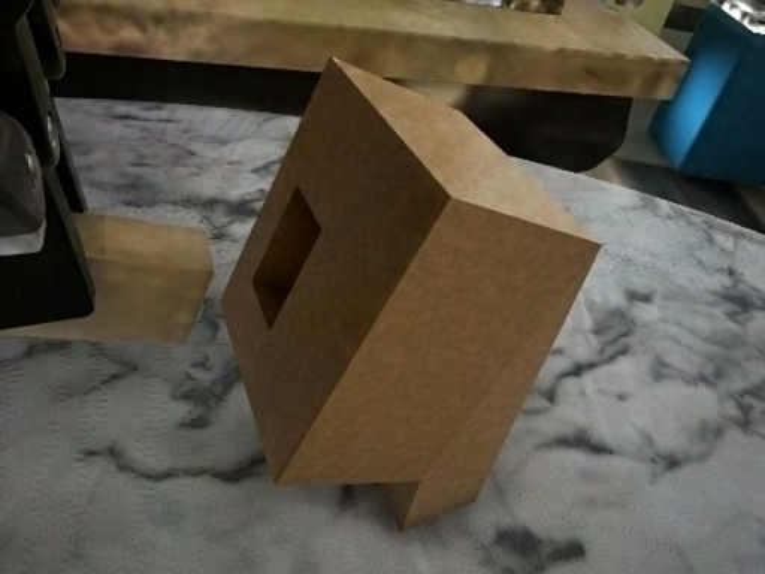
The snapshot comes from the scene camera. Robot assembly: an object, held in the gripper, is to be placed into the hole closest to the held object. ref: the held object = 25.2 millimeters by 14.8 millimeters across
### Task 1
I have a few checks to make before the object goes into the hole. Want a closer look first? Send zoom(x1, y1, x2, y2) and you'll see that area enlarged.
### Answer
zoom(90, 170, 440, 520)
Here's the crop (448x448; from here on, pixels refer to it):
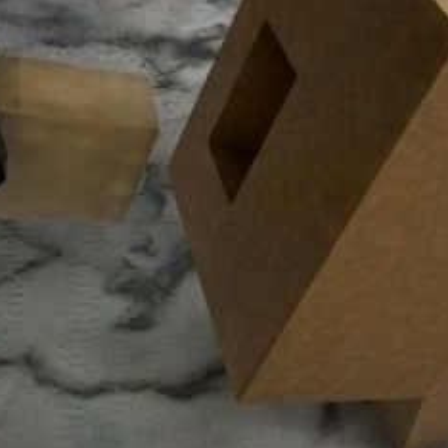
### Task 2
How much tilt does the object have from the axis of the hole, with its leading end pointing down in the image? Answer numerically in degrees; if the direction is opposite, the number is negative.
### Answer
-3
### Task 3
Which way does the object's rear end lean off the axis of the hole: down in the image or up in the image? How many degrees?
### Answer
Down, 3 degrees
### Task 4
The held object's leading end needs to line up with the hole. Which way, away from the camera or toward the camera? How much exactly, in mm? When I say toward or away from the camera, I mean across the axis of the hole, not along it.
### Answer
Toward, 12.2 mm
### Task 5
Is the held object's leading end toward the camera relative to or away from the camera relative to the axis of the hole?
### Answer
Away
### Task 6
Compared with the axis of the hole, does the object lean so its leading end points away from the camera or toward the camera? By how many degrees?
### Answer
Toward, 4 degrees
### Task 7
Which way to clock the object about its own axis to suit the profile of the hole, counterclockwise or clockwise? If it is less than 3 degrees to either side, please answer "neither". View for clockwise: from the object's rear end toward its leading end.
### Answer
Counterclockwise
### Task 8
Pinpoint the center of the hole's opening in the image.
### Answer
[248, 112]
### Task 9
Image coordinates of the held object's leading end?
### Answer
[137, 151]
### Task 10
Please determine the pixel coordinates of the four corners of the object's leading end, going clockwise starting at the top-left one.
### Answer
[150, 74], [161, 130], [123, 225], [116, 169]
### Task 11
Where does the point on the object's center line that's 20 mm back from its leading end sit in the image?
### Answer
[20, 139]
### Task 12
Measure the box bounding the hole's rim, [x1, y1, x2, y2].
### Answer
[207, 17, 297, 206]
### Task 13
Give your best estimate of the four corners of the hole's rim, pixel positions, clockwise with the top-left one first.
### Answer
[265, 17], [297, 76], [230, 206], [207, 142]
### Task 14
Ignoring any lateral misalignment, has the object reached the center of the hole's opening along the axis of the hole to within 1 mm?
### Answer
No
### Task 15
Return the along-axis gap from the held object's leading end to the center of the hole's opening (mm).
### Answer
15.0 mm
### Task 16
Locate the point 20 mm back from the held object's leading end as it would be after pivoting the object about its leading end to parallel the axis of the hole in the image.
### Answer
[22, 133]
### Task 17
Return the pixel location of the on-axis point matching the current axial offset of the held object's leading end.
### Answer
[170, 96]
